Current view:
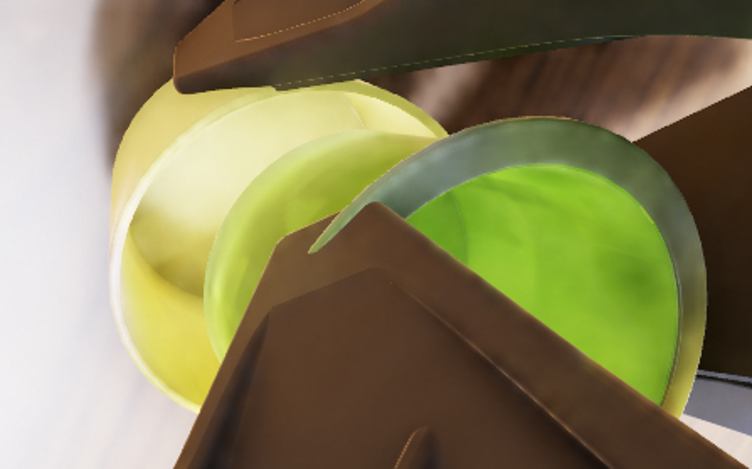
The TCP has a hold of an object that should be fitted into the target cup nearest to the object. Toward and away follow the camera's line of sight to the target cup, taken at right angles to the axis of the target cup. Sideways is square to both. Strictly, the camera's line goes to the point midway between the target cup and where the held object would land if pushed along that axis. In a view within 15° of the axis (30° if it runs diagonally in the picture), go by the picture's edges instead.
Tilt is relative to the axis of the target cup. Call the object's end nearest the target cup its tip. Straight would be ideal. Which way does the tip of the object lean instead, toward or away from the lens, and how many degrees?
Away from the lens, 2°
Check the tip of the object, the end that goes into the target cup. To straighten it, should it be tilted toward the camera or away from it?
Toward the camera
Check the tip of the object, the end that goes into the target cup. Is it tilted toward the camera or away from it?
Away from it
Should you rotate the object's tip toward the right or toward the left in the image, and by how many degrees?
Toward the right, 10°
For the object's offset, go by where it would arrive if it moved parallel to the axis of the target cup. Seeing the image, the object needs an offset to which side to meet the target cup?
The left
